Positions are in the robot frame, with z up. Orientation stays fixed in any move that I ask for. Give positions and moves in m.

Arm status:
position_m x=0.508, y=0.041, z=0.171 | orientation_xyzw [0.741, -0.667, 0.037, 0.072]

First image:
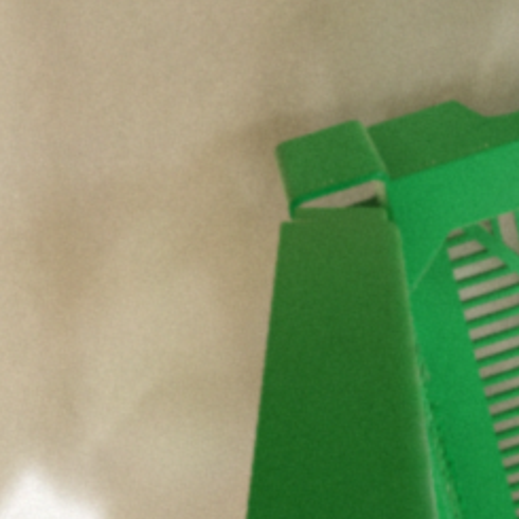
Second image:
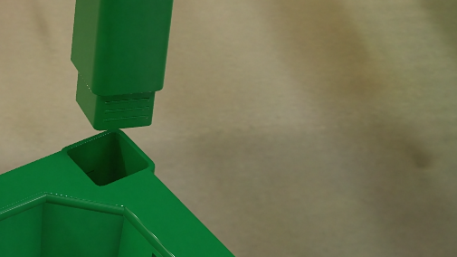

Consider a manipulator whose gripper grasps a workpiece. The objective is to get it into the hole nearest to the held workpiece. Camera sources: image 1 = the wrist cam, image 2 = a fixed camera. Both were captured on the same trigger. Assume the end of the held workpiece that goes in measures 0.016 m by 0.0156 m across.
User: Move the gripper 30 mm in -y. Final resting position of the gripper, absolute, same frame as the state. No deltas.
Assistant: x=0.508, y=0.011, z=0.171
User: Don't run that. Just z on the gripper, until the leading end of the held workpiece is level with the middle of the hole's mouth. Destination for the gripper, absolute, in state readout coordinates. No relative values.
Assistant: x=0.508, y=0.041, z=0.159
